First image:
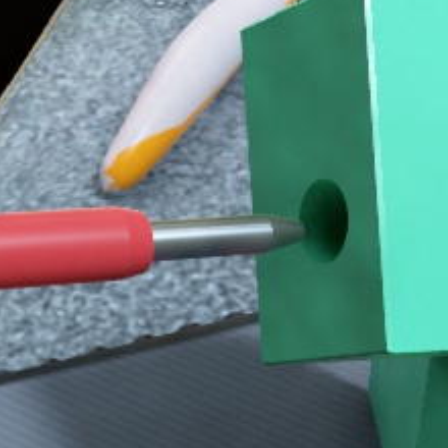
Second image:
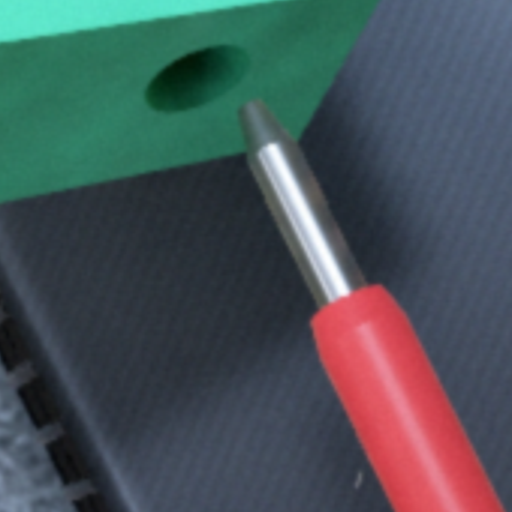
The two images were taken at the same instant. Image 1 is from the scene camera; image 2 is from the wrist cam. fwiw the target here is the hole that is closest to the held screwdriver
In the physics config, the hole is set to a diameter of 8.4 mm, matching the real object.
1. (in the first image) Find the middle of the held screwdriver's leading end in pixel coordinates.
(300, 231)

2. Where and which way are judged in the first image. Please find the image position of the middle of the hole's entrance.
(323, 221)

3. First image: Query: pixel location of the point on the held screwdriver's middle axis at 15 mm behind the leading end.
(156, 241)

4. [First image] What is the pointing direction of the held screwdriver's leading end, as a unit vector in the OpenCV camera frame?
[0.90, -0.11, 0.42]

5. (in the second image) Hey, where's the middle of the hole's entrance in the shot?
(198, 79)

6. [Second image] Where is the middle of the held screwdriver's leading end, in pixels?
(249, 106)

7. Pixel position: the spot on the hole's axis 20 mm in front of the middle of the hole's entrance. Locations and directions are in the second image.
(308, 308)

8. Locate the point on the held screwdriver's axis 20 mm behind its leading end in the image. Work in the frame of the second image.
(368, 348)

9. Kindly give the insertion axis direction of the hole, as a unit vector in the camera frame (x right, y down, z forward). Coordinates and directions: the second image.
[-0.44, -0.82, 0.37]

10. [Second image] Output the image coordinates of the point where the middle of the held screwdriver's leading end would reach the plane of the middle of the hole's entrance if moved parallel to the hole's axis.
(224, 55)

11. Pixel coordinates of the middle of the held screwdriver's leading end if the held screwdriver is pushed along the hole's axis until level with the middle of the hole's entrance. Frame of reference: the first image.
(339, 231)

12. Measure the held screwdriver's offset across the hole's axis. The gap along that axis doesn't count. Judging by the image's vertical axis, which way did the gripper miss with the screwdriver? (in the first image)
Down

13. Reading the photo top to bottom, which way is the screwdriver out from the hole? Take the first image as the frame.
Toward the bottom

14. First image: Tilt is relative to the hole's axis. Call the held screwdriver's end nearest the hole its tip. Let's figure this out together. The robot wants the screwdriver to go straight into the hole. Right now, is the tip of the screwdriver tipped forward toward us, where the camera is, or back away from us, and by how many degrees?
Forward toward us, 4 degrees.

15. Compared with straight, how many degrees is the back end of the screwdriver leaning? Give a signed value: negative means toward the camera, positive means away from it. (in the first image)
+4°

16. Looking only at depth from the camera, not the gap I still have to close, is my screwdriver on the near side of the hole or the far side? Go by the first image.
It's on the near side.

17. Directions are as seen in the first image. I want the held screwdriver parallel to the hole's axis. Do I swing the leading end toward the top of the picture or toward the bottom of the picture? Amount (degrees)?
down, 3°

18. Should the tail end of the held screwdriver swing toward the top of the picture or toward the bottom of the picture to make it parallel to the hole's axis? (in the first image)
up
